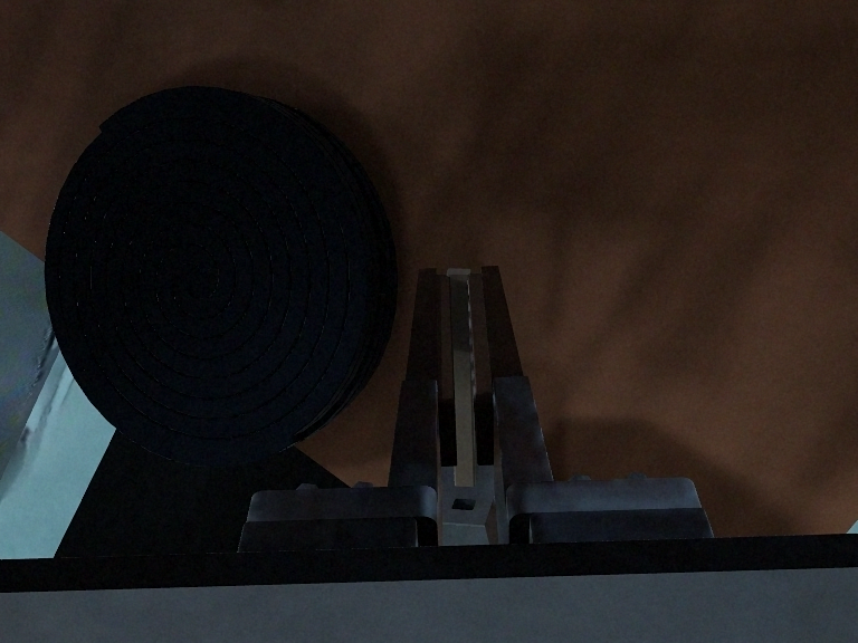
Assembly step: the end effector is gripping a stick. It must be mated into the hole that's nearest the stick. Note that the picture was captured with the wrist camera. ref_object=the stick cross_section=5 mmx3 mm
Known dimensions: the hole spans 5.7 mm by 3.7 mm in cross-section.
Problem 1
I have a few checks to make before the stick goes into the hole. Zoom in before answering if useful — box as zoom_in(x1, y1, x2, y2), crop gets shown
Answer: zoom_in(350, 350, 550, 550)
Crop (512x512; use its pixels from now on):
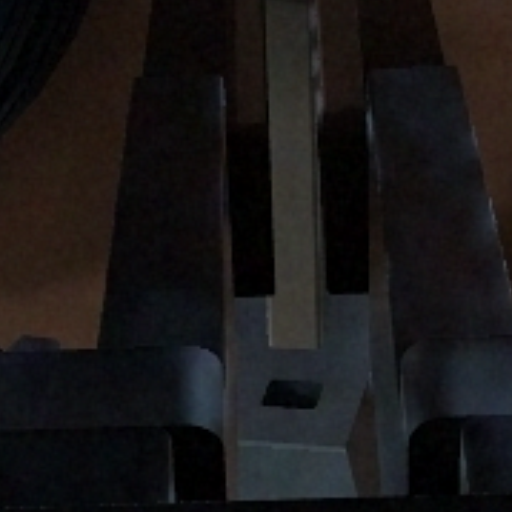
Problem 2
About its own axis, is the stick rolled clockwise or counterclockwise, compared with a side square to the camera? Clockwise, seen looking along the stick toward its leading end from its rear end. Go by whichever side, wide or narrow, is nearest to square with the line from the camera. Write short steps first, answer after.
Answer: Across its leading end, its midline runs from (270, 337) to (322, 340)
Square to the camera, that would run from (269, 339) to (322, 338)
So it's rolled about 7° clockwise
So: clockwise
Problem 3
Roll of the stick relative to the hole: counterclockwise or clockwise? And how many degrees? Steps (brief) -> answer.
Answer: Across its leading end, its midline runs from (270, 337) to (322, 340)
Matched to the hole, that would run from (271, 334) to (321, 342)
So it's rolled about 10° counterclockwise
So: counterclockwise, 10 degrees
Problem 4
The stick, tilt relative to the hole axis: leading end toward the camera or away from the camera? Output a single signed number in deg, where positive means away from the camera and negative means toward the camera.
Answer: -4
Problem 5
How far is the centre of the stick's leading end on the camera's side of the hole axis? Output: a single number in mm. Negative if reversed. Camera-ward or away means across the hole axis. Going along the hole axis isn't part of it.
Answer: 2.4
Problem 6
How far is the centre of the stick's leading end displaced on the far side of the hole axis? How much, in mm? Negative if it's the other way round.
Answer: -2.4
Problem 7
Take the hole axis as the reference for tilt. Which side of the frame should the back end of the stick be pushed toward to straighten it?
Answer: Left
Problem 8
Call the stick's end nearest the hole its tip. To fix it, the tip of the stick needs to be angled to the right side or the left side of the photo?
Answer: It needs to be angled to the right side.
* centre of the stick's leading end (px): (296, 338)
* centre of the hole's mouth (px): (292, 394)
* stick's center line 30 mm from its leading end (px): (287, 67)
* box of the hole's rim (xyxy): [259, 378, 325, 409]
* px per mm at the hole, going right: 10.2
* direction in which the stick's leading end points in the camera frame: [0.04, 0.89, 0.46]
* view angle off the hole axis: 47 degrees
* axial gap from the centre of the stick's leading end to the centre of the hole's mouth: 9.0 mm
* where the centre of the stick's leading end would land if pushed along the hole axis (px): (313, 406)
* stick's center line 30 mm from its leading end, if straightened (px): (232, 89)
